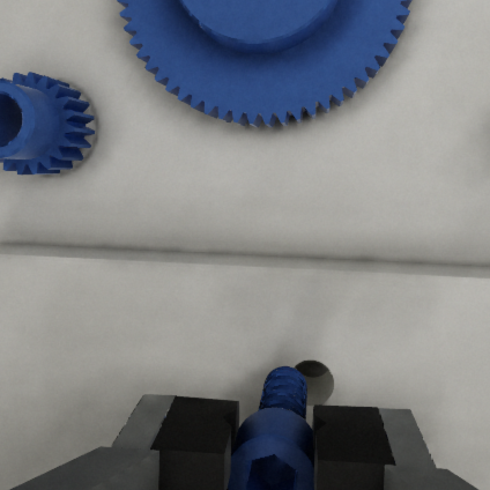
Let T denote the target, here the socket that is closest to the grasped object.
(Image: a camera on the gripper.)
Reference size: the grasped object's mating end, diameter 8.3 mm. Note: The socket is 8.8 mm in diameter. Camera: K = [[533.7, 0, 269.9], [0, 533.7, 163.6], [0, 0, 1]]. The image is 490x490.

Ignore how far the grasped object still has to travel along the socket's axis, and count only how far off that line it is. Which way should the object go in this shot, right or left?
It should go right.

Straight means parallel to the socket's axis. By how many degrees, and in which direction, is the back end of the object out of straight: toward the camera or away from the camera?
3°, away from the camera

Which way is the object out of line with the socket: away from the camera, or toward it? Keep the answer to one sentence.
It is out of line toward the camera.

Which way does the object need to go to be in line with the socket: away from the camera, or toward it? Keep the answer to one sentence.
It needs to go away from the camera.

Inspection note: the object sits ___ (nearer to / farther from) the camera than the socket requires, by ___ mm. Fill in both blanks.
Nearer to, 0.6 mm
